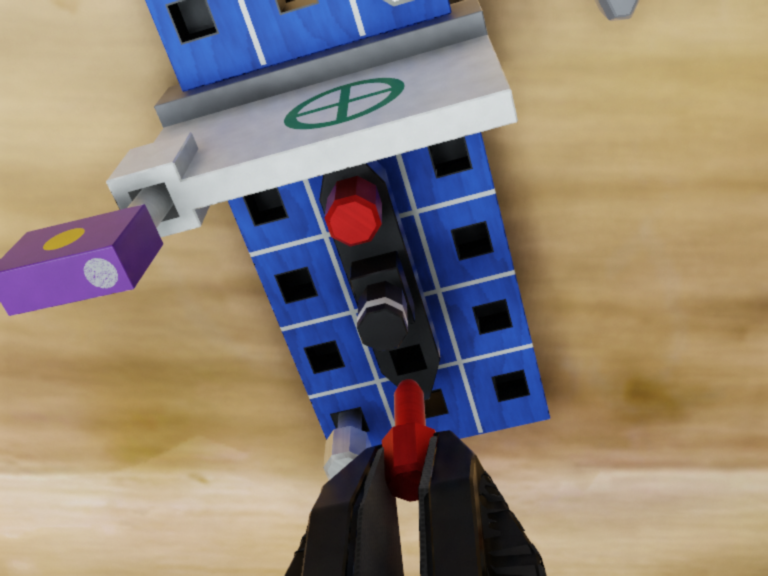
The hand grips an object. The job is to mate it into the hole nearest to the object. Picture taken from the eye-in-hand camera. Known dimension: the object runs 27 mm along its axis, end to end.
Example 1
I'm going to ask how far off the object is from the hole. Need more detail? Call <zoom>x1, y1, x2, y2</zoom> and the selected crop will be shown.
<zoom>280, 250, 590, 560</zoom>
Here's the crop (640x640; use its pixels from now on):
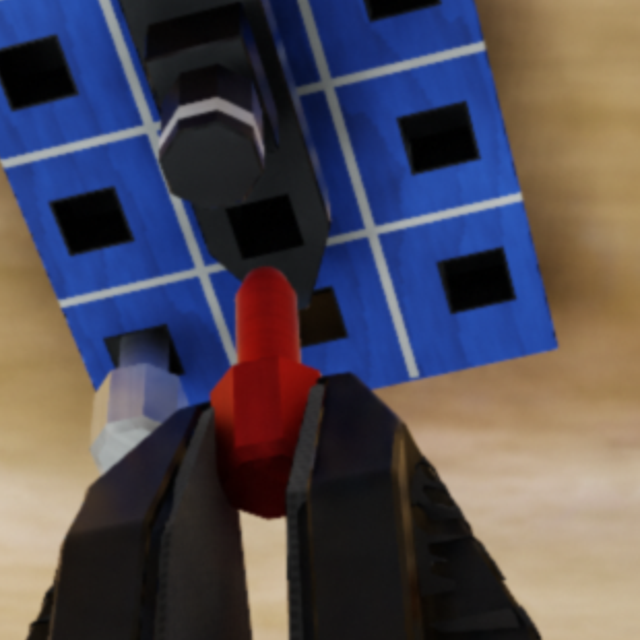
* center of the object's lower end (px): (264, 279)
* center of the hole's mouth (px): (265, 227)
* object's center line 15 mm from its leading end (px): (270, 388)
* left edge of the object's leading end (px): (240, 280)
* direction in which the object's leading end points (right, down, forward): [-0.01, -0.63, 0.78]
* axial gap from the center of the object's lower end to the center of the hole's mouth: 2.12 cm
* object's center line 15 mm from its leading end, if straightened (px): (267, 370)
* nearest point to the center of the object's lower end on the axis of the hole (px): (269, 339)
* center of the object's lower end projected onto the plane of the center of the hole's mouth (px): (261, 169)
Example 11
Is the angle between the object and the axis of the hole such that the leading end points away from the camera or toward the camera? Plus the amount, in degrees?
9 degrees toward
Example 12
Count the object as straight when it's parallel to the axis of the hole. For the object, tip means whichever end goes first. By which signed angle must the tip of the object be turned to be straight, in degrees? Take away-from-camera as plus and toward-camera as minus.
+9°
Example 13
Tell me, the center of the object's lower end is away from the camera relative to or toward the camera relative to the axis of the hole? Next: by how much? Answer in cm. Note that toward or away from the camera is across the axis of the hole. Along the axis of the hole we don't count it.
0.80 cm toward
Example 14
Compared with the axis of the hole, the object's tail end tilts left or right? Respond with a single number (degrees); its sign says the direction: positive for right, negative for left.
1
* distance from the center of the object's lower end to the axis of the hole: 0.80 cm
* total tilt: 9 degrees
